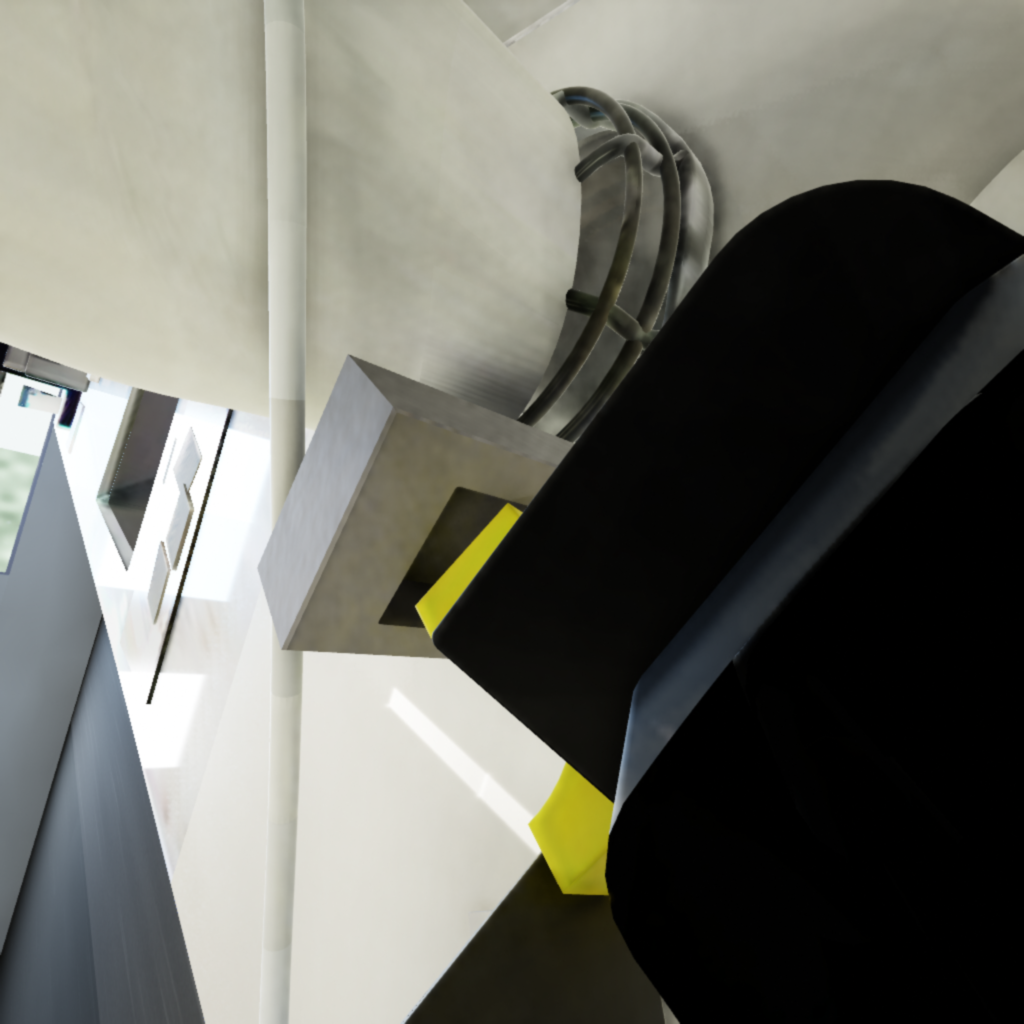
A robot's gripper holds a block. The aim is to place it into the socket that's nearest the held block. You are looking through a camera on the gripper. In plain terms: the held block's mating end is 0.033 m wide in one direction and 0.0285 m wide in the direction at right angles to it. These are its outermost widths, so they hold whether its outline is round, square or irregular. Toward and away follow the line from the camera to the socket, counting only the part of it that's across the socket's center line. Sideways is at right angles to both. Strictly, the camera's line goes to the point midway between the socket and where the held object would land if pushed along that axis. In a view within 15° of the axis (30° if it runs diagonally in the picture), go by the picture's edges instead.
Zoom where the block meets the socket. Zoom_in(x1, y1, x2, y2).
zoom_in(300, 320, 720, 740)
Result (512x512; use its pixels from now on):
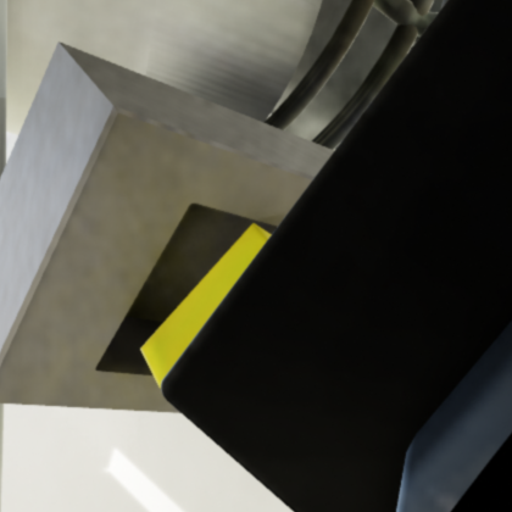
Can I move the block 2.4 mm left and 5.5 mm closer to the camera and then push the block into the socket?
No. Swing the block's rear end 3 degrees farther from the camera, pivoting on its leading end. Roll it 14 degrees counterclockwise, as seen from its rear end. Then make that move, and slide it straight in.
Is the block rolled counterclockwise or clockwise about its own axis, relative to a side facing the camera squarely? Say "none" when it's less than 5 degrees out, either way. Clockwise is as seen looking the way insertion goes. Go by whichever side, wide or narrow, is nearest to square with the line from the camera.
counterclockwise
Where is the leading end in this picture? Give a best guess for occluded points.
(254, 317)
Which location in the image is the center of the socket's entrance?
(228, 305)
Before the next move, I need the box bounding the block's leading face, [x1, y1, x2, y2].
[138, 217, 357, 400]
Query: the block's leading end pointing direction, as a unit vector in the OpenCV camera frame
[-0.43, -0.49, 0.75]
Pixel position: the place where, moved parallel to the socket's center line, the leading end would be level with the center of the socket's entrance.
(251, 313)
